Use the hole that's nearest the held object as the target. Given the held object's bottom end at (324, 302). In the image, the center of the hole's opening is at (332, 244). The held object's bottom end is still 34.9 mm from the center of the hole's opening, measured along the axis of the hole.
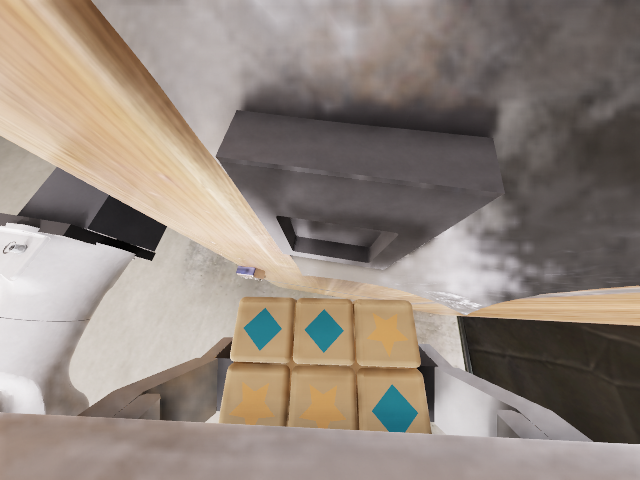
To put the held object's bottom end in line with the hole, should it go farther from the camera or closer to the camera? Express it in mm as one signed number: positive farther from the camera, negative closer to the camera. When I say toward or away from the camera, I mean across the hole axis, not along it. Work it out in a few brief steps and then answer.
Leading end at (324, 302), hole at (332, 244)
Gap along the axis ≈ 34.9 mm
Pushed straight in, it lands at (334, 233)
Its miss has a component of 11.2 px closer to the camera
Scale that way ≈ 0.62 px/mm
Offset = 11.2 / 0.62 = 18.1 mm
Answer: 18.1

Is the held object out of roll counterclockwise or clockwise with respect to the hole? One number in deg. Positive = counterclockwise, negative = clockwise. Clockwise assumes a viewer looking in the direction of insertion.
1

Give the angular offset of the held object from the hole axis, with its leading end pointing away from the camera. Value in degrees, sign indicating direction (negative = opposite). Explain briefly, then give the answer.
If it were straight, the held object would be seen about 88° from end-on
It's seen about 87° from end-on
Its back end leans 88 - 87 = 1° closer to the camera, so its leading end points farther from the camera
Answer: 1

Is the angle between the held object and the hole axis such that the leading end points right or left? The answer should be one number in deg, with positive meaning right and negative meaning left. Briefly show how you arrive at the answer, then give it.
Leading end at (324, 302)
30 mm back along its center line: (323, 381)
If it were straight, that would be at (313, 379)
The difference has a component of 10.4 px right
At about 2.49 px/mm, that's 10.4 / 2.49 = 4.2 mm
Its back end leans asin(4.2 / 30) = 8° that way, so its leading end points left
Answer: -8

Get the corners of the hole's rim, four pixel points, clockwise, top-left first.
(274, 215), (400, 233), (369, 263), (292, 251)

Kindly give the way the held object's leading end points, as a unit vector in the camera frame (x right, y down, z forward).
[0.02, -0.93, 0.38]
